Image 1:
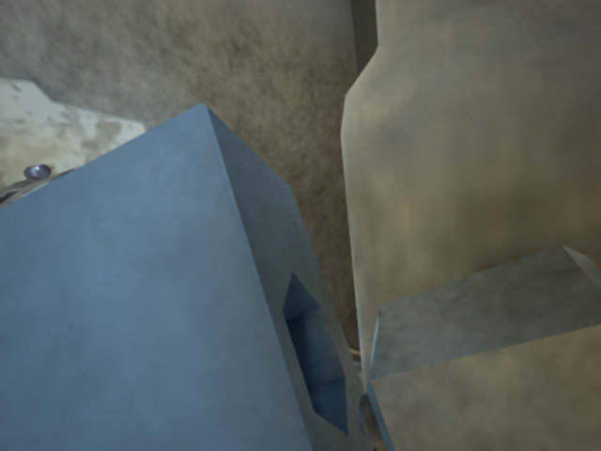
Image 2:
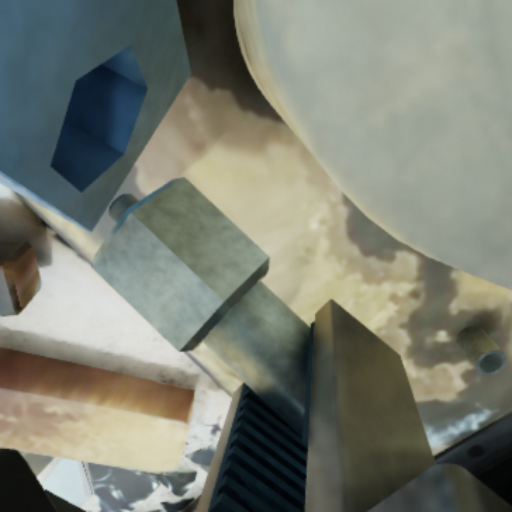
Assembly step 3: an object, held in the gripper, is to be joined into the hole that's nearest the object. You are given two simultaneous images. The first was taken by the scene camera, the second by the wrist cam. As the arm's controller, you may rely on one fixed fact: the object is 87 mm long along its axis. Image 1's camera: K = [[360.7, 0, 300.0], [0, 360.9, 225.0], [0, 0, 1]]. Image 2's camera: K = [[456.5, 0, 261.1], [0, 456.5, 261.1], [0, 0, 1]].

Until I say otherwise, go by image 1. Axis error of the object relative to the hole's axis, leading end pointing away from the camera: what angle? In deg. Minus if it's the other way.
14
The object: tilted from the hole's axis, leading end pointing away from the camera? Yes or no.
yes
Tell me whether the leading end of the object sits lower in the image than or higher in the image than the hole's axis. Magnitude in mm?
14.8 mm lower
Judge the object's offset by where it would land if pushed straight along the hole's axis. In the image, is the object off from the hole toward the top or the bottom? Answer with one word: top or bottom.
bottom
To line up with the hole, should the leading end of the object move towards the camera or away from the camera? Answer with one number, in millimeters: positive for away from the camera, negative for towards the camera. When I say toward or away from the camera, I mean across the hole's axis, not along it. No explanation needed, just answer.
11.3
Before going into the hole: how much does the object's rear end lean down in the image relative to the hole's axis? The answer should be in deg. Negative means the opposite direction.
3
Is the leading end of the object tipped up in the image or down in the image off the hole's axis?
up
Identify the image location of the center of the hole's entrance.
(318, 348)
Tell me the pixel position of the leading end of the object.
(365, 419)
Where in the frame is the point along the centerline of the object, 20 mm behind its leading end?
(484, 397)
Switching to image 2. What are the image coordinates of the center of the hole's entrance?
(104, 123)
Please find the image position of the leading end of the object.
(118, 202)
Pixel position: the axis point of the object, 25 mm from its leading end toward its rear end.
(188, 269)
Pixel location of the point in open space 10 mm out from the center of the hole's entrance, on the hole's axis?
(141, 143)
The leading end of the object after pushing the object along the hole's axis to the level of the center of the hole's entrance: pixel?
(92, 188)
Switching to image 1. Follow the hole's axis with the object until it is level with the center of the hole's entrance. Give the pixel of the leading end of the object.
(326, 431)
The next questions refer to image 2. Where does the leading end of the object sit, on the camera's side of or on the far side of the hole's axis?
far side
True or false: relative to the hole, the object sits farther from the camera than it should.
True
